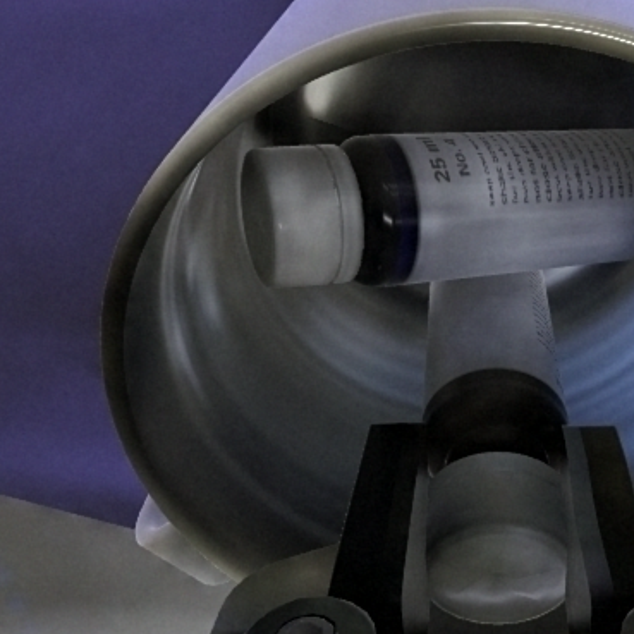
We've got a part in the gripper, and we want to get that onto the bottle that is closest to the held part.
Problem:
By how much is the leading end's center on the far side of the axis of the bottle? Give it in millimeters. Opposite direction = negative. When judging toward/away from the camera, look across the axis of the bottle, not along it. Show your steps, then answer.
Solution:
Leading end at [497, 504], bottle at [497, 486]
Gap along the axis ≈ 5.5 mm
Pushed straight on, it lands at [495, 479]
Its miss has a component of 7.7 px towards the camera
Scale that way ≈ 4.99 px/mm
Offset = 7.7 / 4.99 = 1.5 mm
Answer: -1.5
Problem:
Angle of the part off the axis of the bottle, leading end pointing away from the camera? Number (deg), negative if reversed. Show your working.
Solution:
Leading end at [497, 504]
10 mm back along its center line: [498, 558]
If it were straight, that would be at [499, 555]
The difference has a component of 2.9 px away from the camera
At about 5.15 px/mm, that's 2.9 / 5.15 = 0.6 mm
Its tail end leans asin(0.6 / 10) = 3° that way, so its leading end points towards the camera
Answer: -3
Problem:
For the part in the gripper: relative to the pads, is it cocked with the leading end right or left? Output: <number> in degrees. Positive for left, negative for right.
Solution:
0
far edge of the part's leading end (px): [499, 553]
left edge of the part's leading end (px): [423, 507]
